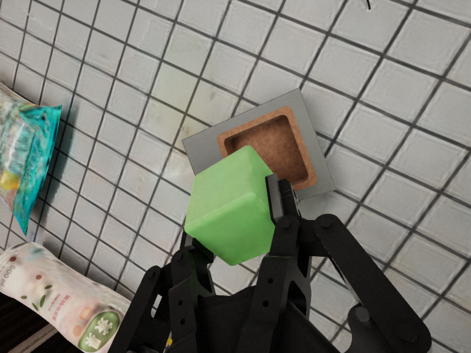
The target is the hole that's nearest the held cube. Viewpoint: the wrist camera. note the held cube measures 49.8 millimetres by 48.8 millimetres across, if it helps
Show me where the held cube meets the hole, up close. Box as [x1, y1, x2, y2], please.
[150, 80, 330, 260]
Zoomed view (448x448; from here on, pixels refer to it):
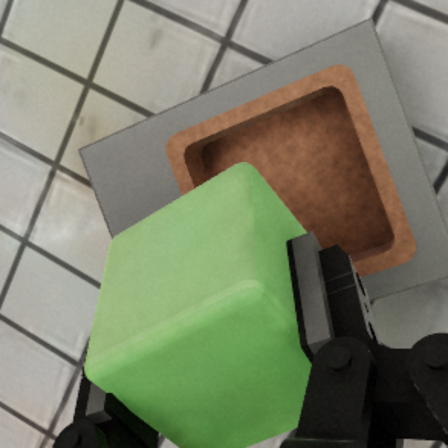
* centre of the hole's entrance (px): (285, 196)
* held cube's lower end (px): (223, 251)
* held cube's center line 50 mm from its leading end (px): (224, 388)
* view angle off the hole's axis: 11.9°
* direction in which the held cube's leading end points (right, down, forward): [0.01, -0.63, 0.77]

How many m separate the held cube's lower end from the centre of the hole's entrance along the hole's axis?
Hard to tell from nearly end-on: roughly 0.0110 to 0.0320 m. A side view would settle it.
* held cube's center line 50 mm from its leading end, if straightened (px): (159, 287)
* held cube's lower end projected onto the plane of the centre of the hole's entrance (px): (243, 239)

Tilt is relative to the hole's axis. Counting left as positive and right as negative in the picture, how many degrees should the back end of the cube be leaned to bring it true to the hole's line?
14.4°

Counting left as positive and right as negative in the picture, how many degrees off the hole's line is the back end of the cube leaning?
-14.4°

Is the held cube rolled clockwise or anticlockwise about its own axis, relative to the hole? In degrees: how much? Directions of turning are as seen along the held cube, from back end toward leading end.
anticlockwise, 9.4°

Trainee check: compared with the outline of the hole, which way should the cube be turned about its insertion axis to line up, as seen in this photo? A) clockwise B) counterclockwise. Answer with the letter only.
A

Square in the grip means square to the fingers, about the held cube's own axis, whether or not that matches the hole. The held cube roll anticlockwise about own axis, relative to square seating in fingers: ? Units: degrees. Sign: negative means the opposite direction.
+9.0

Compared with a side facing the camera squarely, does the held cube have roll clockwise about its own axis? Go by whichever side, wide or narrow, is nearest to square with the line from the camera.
no

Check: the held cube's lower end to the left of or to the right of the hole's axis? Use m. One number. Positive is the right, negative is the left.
-0.0137

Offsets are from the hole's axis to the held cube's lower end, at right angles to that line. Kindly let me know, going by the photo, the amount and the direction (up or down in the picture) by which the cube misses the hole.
Down, 14.8 mm

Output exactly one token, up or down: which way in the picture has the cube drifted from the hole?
down

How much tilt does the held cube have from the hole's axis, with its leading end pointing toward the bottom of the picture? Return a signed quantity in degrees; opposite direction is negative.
-30.7

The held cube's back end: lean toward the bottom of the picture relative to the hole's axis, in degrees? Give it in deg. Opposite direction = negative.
+30.7
